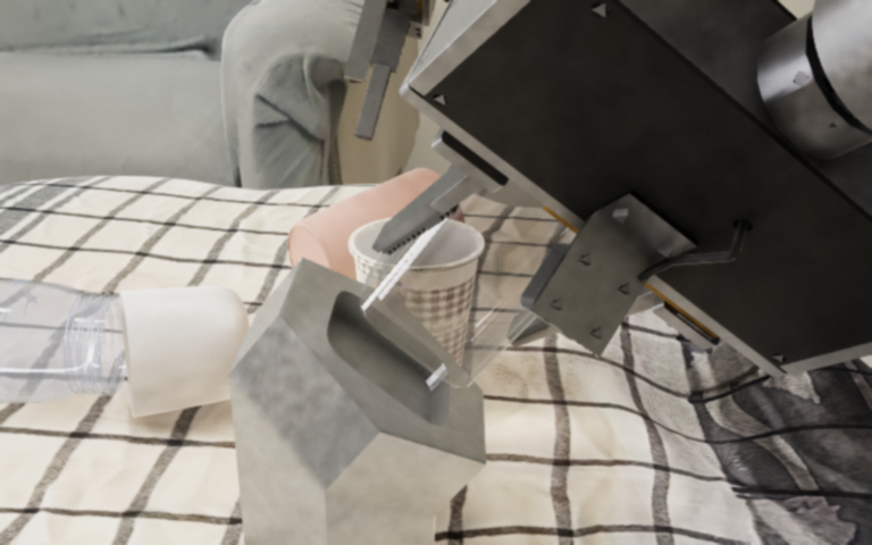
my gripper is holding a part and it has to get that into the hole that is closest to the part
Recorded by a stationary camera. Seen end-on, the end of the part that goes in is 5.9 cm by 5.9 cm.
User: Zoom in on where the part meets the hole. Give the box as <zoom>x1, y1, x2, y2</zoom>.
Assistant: <zoom>260, 145, 660, 545</zoom>
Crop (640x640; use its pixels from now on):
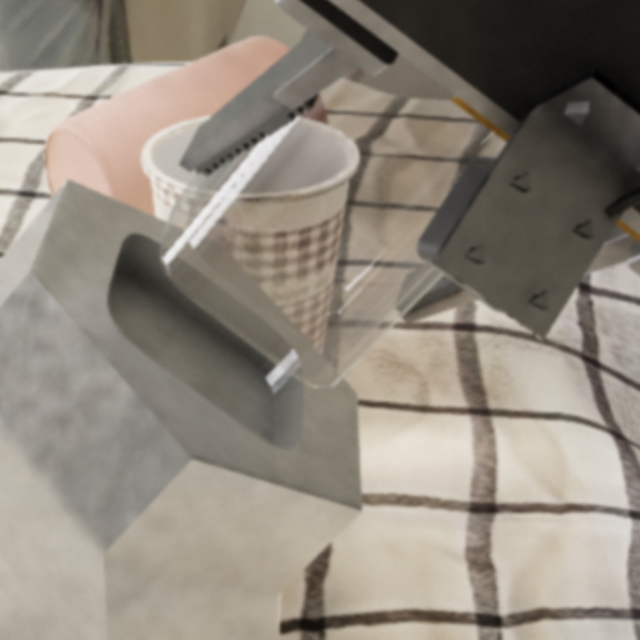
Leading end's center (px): (248, 295)
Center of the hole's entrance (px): (210, 337)
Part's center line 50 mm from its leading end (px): (370, 156)
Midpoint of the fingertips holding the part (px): (307, 226)
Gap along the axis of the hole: 16 mm
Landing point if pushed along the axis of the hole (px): (211, 336)
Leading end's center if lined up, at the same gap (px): (248, 295)
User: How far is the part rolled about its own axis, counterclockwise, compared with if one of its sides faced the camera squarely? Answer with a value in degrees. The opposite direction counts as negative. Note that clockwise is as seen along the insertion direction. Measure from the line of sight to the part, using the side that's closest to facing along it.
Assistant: 12
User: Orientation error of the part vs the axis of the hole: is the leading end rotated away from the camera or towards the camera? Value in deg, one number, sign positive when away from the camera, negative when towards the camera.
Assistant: -1
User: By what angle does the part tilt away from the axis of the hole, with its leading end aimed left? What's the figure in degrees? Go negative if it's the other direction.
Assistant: -1
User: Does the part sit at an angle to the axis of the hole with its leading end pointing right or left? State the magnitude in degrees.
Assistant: Right, 1°
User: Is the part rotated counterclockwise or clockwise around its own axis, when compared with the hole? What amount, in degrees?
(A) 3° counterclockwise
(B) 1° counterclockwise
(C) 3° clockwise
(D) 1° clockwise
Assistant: C
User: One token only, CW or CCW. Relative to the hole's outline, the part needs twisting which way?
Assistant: CCW
